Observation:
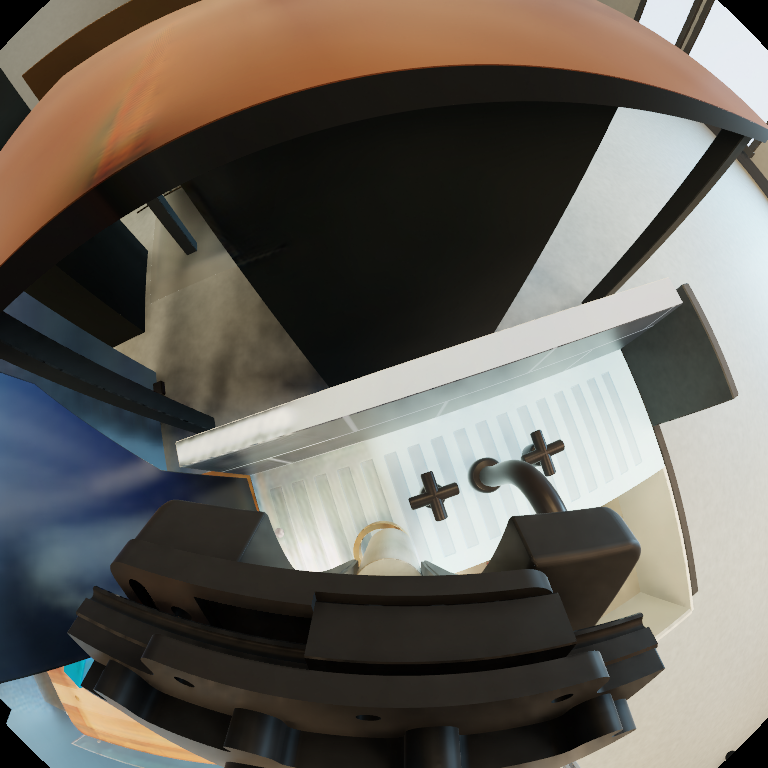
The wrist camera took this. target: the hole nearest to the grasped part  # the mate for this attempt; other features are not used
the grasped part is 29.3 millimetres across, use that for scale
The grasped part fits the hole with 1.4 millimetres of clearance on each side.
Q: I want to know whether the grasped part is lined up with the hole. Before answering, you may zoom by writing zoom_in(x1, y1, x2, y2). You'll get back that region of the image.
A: zoom_in(330, 480, 430, 580)
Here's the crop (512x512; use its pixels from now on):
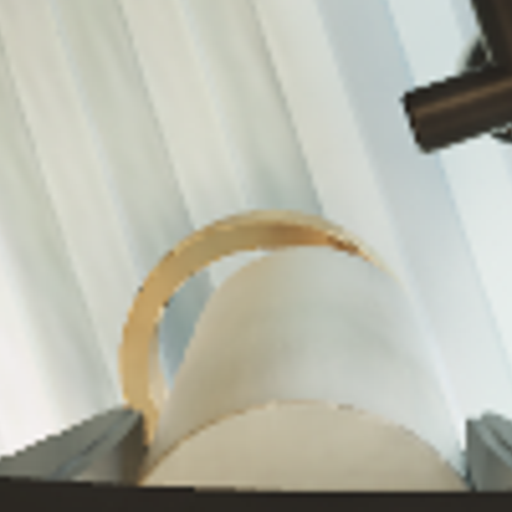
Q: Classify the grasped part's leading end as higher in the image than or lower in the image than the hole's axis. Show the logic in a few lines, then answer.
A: Leading end at [309, 358], hole at [270, 366]
Gap along the axis ≈ 16.4 mm
Pushed straight in, it lands at [310, 336]
Its miss has a component of 30.3 px up in the image
Scale that way ≈ 7.14 px/mm
Offset = 30.3 / 7.14 = 4.2 mm
Answer: higher
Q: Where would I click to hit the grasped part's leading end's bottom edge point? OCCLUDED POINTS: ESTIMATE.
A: [309, 469]
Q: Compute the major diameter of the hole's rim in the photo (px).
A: 244 px
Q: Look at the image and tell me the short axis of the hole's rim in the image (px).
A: 229 px
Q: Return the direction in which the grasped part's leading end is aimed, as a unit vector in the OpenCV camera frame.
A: [0.02, 0.27, 0.96]
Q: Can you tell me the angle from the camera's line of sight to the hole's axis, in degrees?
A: 11 degrees
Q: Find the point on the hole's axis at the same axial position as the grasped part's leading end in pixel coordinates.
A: [266, 391]
